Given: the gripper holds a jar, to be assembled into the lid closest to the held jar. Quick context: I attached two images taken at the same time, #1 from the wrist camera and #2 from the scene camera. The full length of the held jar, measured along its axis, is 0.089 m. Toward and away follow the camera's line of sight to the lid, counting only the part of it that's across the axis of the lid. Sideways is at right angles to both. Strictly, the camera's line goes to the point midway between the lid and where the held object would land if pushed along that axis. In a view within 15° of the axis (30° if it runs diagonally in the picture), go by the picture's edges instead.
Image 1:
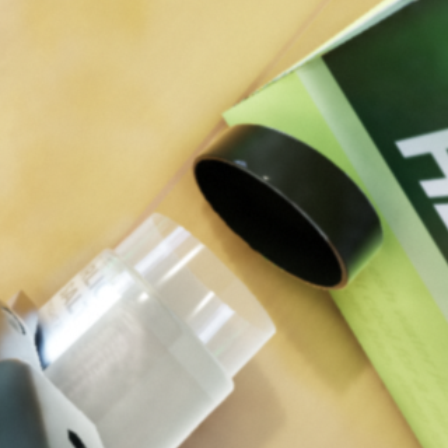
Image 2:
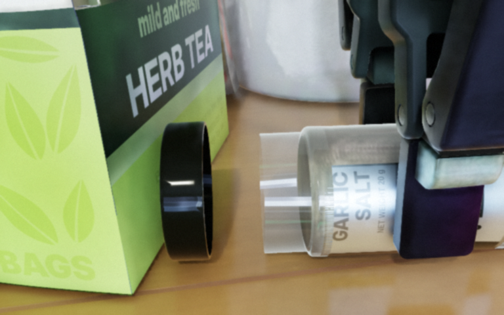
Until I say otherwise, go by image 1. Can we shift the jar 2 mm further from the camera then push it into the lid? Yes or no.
No. That move goes the wrong way. Shift the jar 2 mm nearer to the camera. Then push it straight in.

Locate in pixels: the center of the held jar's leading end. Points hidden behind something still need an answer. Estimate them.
[207, 271]

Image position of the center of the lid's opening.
[258, 222]

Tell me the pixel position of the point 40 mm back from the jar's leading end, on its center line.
[90, 386]

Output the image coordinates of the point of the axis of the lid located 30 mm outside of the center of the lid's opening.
[174, 306]

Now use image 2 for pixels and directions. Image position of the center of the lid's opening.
[208, 189]

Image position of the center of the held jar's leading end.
[261, 192]

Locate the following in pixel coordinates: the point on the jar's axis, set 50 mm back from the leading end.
[411, 186]

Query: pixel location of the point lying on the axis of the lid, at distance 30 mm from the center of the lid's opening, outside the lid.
[298, 186]

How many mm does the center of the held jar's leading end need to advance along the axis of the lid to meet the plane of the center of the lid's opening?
18 mm

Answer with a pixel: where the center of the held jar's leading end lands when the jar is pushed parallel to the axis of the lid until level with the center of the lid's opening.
[208, 195]

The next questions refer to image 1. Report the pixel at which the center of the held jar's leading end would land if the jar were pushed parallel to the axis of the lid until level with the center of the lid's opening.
[255, 223]

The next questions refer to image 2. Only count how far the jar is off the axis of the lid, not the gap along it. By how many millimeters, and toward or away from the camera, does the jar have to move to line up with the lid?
1 mm toward the camera.

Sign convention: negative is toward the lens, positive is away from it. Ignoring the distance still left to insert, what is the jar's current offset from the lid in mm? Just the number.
1
